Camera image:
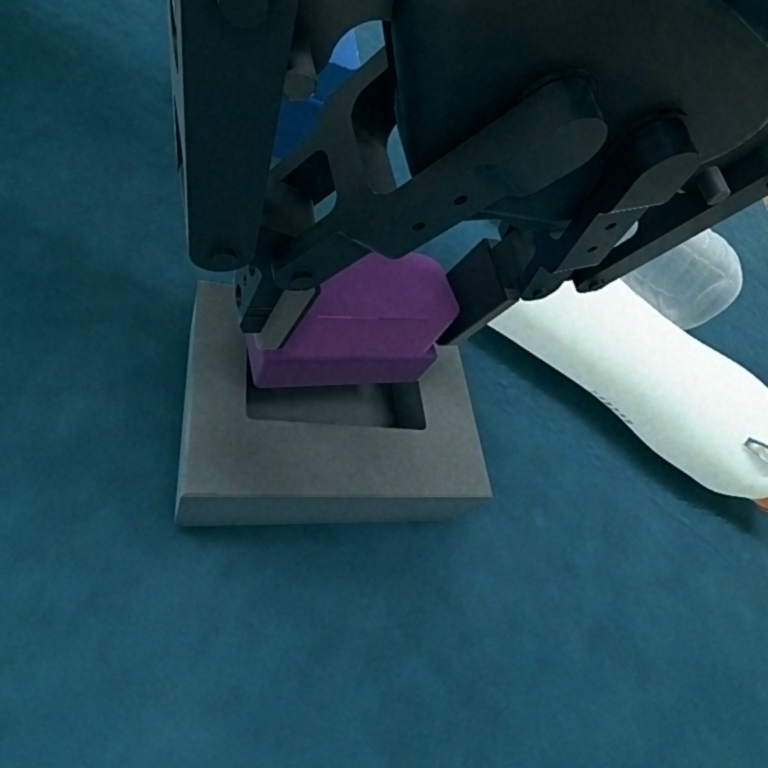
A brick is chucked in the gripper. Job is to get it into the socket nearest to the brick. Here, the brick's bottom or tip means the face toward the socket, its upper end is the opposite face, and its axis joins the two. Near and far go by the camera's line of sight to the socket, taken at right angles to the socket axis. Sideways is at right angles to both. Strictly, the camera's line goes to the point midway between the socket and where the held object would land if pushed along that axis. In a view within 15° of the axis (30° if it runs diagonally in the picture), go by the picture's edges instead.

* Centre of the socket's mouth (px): (339, 382)
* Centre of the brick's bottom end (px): (334, 347)
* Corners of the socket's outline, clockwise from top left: (247, 331), (413, 353), (427, 430), (245, 418)
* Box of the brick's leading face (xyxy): [240, 310, 419, 388]
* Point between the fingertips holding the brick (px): (361, 319)
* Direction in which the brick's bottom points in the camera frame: [-0.41, 0.49, 0.77]
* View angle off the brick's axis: 39.8 degrees
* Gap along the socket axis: 3.4 mm
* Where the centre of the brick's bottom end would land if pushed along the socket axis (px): (331, 352)
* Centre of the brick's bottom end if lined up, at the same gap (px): (342, 377)
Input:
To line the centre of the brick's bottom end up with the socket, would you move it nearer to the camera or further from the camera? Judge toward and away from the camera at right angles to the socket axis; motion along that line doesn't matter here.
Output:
Nearer
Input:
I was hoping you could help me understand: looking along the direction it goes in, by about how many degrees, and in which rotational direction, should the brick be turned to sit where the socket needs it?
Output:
9.3° clockwise
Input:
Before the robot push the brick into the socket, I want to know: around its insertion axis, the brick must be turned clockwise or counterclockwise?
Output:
Clockwise
